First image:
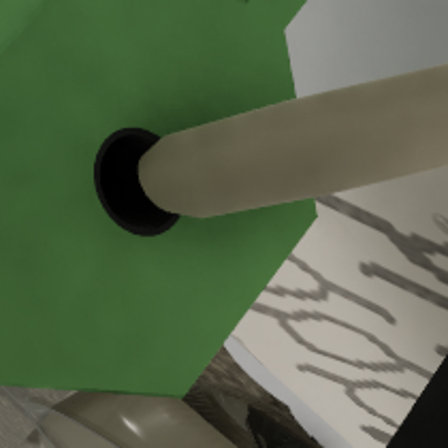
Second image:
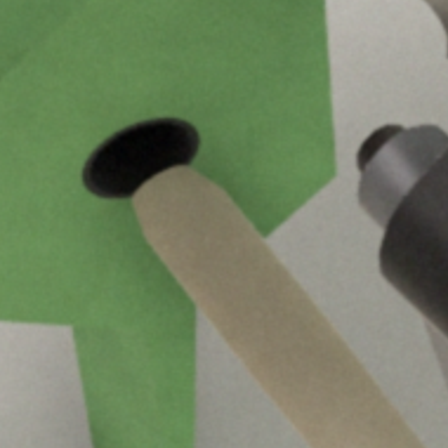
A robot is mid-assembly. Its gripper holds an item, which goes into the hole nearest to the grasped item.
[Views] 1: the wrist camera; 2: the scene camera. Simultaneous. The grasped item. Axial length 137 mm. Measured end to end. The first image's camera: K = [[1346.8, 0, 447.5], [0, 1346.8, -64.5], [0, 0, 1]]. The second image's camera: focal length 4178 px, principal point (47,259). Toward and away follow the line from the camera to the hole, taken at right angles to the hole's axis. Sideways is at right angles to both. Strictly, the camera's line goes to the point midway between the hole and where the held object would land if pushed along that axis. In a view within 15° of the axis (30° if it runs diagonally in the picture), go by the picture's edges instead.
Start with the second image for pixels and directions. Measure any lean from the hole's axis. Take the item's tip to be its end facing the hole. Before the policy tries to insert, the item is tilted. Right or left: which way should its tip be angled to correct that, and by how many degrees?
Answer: Right, 2 degrees

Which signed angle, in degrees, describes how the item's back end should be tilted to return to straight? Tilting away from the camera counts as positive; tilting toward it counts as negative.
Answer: -17°

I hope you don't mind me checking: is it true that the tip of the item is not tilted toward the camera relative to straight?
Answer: No
